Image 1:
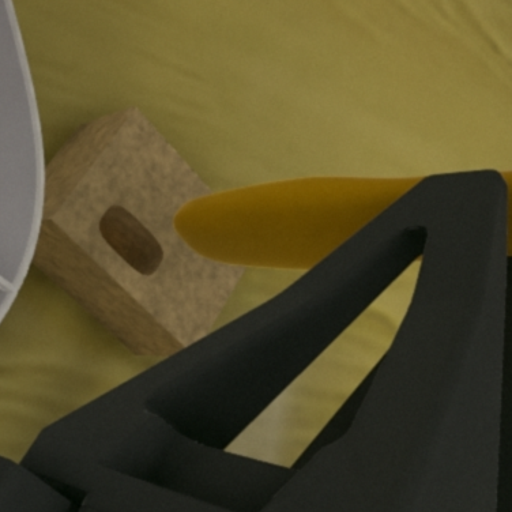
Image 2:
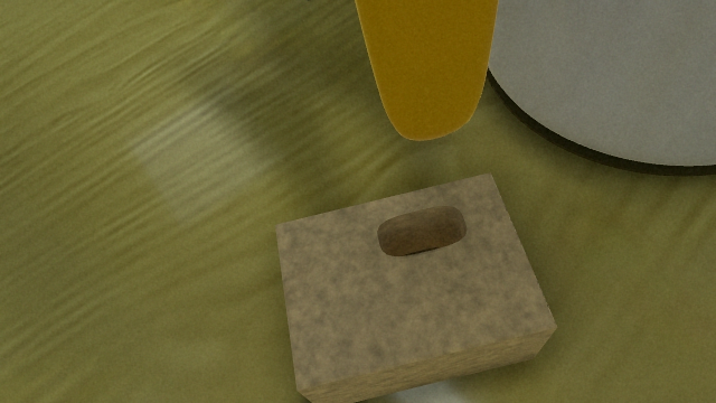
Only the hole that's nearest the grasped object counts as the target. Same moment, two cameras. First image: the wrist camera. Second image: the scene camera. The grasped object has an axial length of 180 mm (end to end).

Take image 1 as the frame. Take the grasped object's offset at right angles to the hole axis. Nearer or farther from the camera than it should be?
nearer
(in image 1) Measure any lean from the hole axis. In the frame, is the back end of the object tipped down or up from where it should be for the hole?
down
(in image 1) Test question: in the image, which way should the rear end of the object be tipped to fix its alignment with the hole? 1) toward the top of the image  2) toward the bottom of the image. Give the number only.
1
